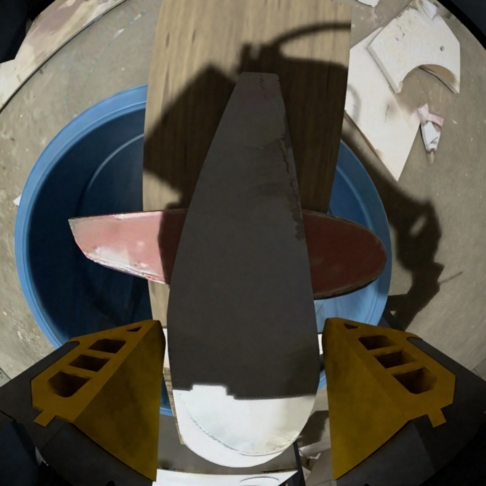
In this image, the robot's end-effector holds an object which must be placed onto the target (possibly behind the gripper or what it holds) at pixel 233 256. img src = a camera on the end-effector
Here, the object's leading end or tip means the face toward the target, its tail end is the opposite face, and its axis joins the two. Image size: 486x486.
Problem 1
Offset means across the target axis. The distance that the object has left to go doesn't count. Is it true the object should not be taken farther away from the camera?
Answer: Yes
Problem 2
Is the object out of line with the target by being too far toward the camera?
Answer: No
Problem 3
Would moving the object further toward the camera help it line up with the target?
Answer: Yes
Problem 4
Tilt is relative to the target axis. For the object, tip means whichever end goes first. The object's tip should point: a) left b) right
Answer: a
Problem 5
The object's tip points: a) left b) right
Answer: b
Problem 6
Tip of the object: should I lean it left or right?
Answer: Left.
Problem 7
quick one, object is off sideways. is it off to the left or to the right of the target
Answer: to the right
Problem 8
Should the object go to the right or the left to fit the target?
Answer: It should go to the left.
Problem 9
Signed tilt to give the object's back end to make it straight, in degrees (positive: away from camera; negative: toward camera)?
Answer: +18°
